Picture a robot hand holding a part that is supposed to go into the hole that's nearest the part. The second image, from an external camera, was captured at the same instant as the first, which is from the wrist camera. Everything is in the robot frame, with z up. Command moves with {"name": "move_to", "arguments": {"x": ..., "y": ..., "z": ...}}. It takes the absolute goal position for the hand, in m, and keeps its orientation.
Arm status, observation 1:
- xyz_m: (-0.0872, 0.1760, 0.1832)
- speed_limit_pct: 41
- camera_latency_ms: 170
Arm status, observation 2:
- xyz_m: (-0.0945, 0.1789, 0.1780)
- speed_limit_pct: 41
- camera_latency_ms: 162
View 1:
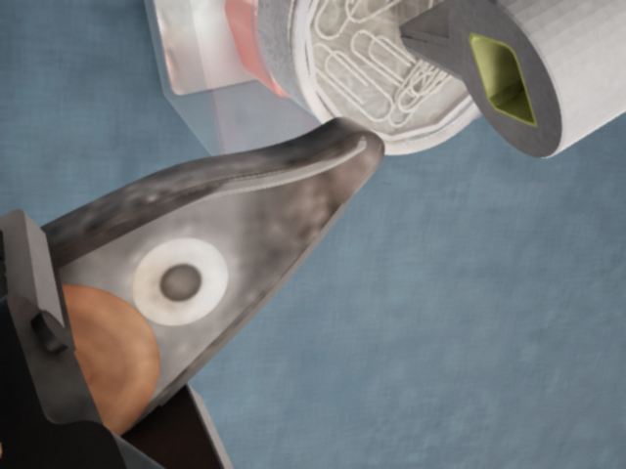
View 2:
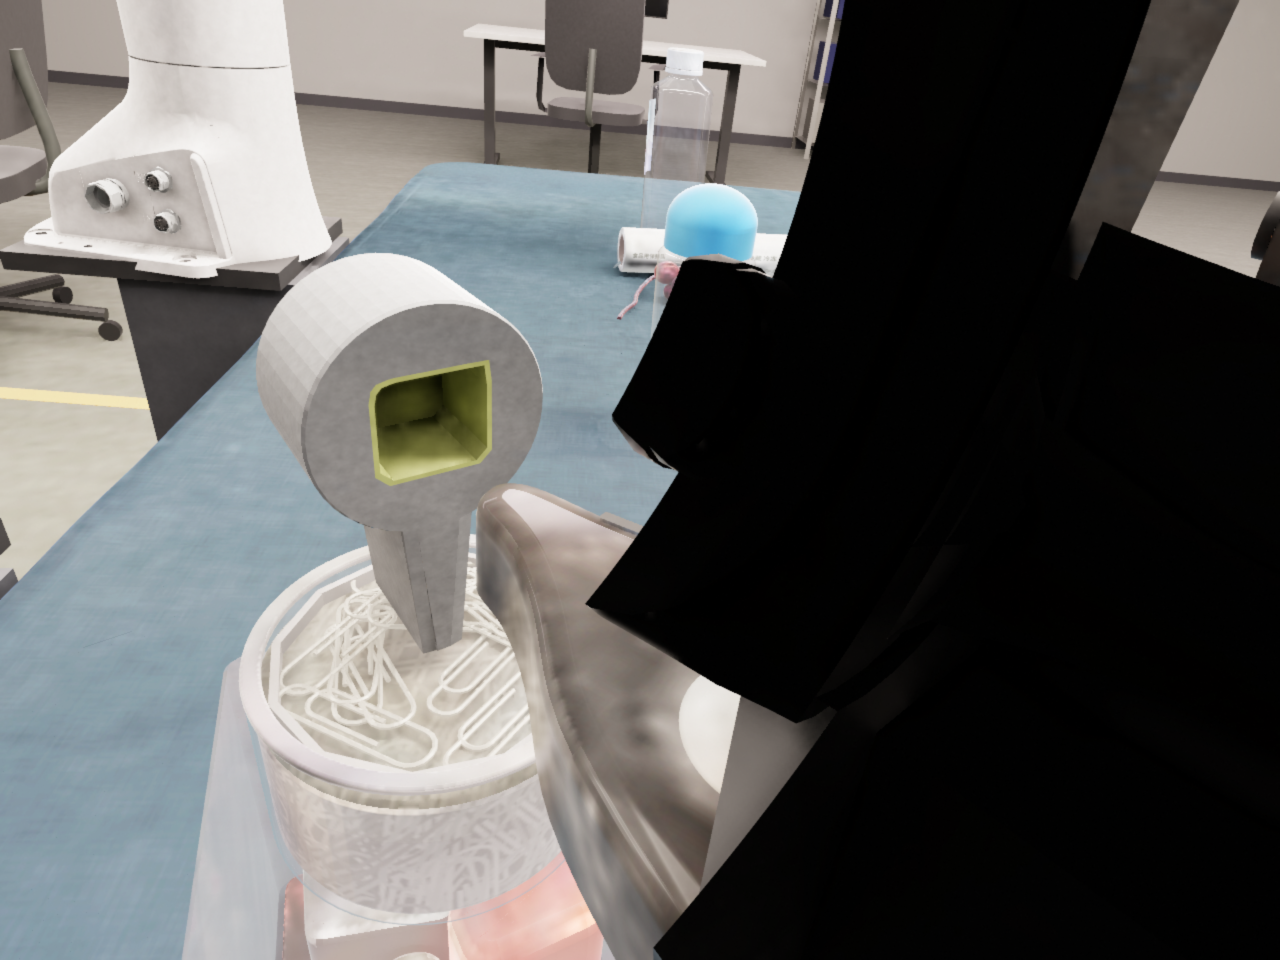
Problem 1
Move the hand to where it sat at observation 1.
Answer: {"name": "move_to", "arguments": {"x": -0.0872, "y": 0.1760, "z": 0.1832}}
